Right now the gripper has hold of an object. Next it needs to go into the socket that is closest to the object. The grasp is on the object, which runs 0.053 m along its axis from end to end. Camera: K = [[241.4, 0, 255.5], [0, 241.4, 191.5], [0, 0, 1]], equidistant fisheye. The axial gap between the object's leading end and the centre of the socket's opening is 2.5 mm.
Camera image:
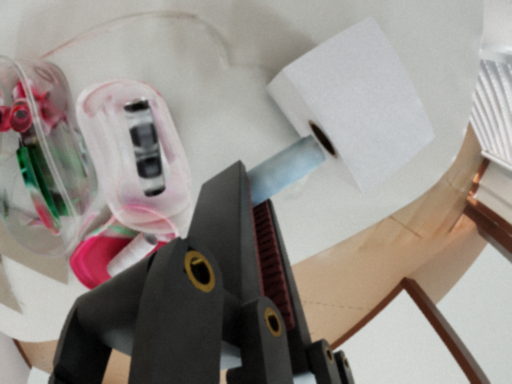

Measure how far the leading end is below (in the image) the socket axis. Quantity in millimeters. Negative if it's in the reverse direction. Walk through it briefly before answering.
Leading end at (318, 146), socket at (323, 139)
Gap along the axis ≈ 2.5 mm
Pushed straight in, it lands at (323, 143)
Its miss has a component of 3.6 px down in the image
Scale that way ≈ 2.21 px/mm
Offset = 3.6 / 2.21 = 1.6 mm
=> 1.6
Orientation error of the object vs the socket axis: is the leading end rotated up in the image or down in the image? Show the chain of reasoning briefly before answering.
Leading end at (318, 146)
30 mm back along its center line: (264, 180)
If it were straight, that would be at (267, 185)
The difference has a component of 5.2 px up in the image
At about 2.14 px/mm, that's 5.2 / 2.14 = 2.4 mm
Its back end leans asin(2.4 / 30) = 5° that way, so its leading end points down in the image
=> Down
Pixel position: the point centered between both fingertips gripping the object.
(237, 197)
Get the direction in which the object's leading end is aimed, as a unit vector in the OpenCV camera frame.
[0.84, -0.52, -0.18]
